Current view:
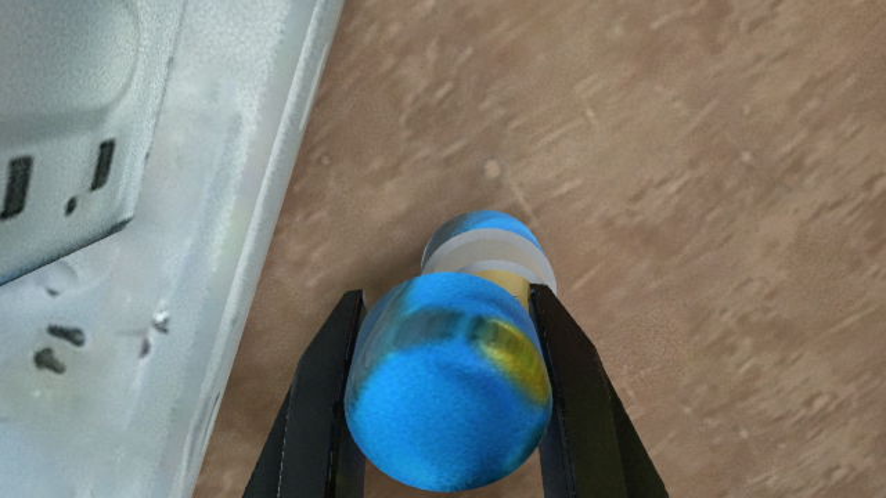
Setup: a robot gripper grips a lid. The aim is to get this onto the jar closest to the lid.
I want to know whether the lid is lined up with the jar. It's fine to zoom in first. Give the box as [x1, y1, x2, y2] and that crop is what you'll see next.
[210, 68, 640, 498]
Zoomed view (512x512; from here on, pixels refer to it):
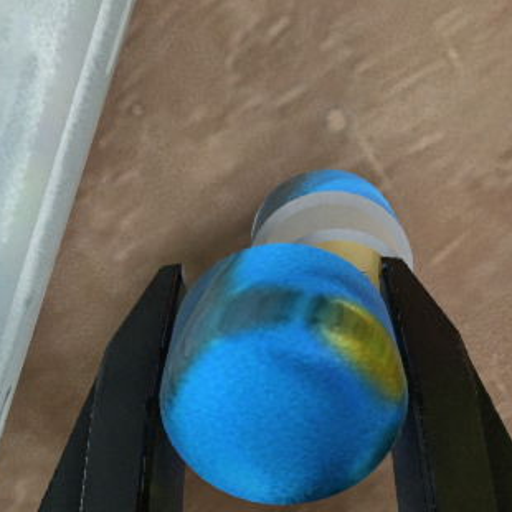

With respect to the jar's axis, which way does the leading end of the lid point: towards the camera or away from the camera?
Towards

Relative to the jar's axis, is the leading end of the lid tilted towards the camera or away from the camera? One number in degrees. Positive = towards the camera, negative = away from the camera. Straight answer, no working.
7

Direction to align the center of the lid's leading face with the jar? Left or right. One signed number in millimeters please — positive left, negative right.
-9.2

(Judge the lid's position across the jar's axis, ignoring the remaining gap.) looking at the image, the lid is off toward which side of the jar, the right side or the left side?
the left side

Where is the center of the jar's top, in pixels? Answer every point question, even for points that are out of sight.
[336, 304]

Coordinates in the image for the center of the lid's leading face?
[282, 337]

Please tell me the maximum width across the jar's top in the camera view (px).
159 px

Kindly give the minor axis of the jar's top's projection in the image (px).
145 px

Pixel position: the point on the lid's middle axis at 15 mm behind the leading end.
[283, 397]

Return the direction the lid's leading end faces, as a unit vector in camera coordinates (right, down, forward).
[0.00, -0.38, 0.92]

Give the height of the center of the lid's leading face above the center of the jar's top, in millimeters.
11.7 mm

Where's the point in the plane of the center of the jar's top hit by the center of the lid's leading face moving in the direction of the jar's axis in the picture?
[282, 308]

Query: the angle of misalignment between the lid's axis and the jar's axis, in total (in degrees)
7°
